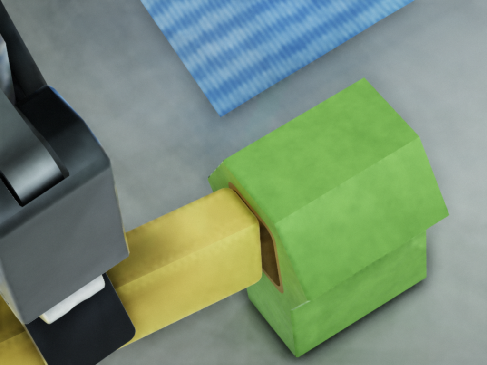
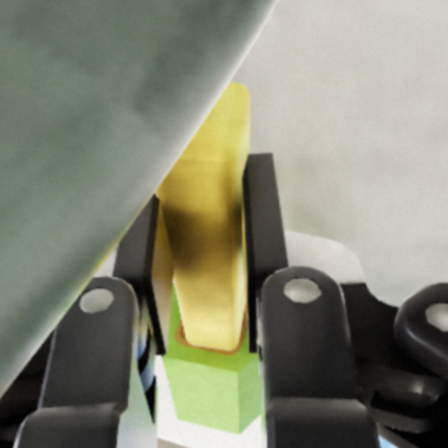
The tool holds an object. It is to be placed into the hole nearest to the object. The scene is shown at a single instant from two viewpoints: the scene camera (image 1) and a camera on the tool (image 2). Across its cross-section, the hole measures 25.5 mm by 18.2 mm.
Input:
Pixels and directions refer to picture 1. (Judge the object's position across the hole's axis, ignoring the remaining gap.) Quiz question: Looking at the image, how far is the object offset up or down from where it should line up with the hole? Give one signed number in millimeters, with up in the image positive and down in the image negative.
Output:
+2.4 mm
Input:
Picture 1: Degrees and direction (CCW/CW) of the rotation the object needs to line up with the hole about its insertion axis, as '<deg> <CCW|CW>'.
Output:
5.2 CW
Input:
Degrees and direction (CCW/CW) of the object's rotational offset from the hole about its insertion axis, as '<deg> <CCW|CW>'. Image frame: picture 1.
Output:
5.2 CCW
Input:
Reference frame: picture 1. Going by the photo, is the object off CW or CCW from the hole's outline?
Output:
It's off 5.2° CCW.
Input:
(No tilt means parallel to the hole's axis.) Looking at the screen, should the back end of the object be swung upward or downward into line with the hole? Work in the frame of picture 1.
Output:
downward
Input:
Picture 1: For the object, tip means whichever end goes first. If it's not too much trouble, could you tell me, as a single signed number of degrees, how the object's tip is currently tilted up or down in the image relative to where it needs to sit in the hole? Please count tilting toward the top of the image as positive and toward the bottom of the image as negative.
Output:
-5.5°
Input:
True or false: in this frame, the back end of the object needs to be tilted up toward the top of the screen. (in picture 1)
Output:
False
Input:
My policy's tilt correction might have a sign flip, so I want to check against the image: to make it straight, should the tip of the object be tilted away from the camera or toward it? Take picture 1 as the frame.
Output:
The tip should be tilted toward the camera.
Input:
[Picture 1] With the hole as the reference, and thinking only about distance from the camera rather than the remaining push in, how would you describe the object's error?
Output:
Closer to the camera than the target
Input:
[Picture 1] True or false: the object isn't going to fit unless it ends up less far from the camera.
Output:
False
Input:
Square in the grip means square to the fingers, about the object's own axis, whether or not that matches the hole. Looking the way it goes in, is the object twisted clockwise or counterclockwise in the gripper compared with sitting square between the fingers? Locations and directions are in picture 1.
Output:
It's twisted clockwise in the gripper.
